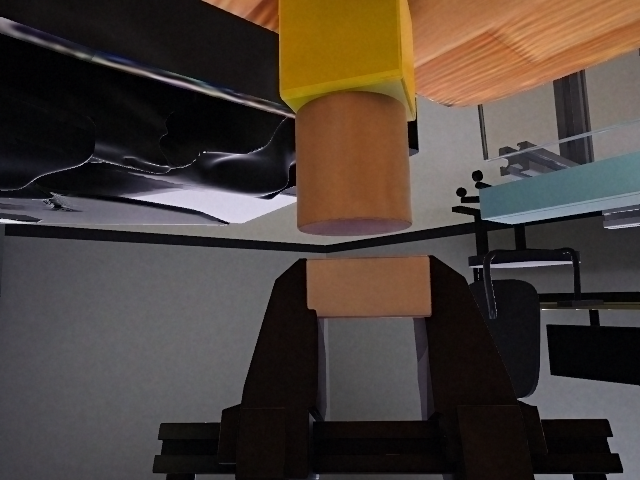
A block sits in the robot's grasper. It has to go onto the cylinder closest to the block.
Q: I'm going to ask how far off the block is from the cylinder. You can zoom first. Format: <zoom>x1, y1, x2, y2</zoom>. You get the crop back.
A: <zoom>270, 170, 490, 390</zoom>
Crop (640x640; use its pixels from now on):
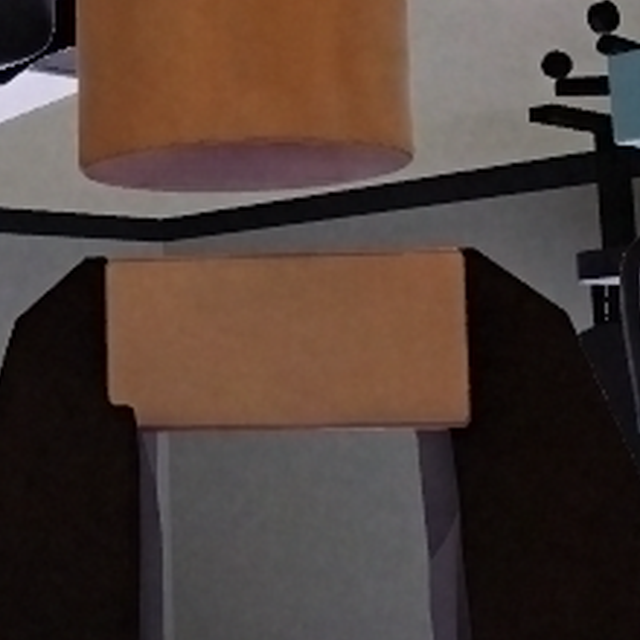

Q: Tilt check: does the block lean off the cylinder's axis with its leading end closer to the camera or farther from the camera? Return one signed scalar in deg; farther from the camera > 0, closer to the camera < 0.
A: 3

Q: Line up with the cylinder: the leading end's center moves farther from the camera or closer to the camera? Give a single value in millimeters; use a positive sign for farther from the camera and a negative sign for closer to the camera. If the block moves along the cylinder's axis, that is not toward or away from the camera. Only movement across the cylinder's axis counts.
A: -10.8

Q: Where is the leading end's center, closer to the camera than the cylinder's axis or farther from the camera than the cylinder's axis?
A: Farther

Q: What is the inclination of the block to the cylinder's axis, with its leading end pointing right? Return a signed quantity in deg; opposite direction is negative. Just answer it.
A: 0

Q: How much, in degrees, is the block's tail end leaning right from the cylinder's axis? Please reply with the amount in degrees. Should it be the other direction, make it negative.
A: 0

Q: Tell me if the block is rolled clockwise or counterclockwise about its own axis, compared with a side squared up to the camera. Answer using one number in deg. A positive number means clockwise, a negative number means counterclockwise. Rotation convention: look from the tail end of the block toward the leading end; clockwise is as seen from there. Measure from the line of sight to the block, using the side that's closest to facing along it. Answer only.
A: 0
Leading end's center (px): (282, 271)
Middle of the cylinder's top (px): (245, 171)
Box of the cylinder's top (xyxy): [78, 142, 414, 193]
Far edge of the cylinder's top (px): (248, 193)
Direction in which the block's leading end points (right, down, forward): [-0.01, -0.99, 0.17]
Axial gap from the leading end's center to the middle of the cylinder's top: 8.1 mm
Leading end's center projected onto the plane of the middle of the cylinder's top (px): (279, 186)
